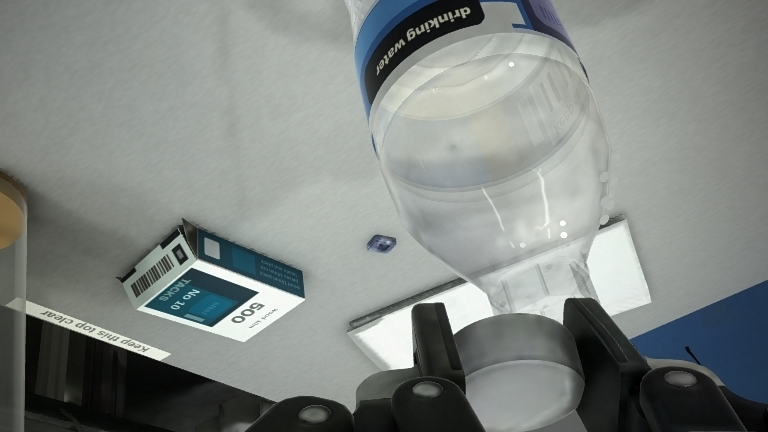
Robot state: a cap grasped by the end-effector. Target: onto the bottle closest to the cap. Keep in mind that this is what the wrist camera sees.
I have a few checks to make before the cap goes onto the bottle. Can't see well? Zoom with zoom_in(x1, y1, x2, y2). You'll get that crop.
zoom_in(330, 52, 710, 432)
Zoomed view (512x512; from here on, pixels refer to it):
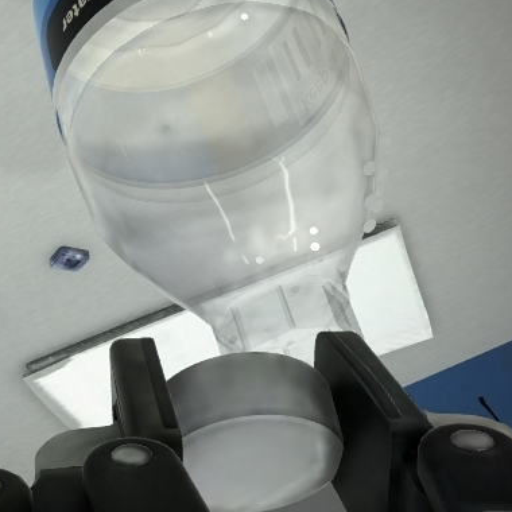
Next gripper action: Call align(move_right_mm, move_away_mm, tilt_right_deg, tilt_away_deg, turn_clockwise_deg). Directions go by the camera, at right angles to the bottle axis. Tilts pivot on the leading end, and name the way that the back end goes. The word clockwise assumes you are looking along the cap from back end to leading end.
align(11.5, 8.9, 5, 9, 0)
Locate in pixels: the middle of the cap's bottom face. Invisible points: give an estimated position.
(238, 404)
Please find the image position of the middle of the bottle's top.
(296, 358)
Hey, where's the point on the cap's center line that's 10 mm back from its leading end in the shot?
(248, 458)
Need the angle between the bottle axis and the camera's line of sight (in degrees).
64.3
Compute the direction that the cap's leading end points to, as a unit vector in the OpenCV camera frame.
[-0.05, -0.71, 0.70]
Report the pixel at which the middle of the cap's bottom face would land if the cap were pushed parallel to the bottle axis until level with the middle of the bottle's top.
(223, 355)
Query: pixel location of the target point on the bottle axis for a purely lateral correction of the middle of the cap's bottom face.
(312, 405)
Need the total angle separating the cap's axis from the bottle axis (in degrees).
10.3
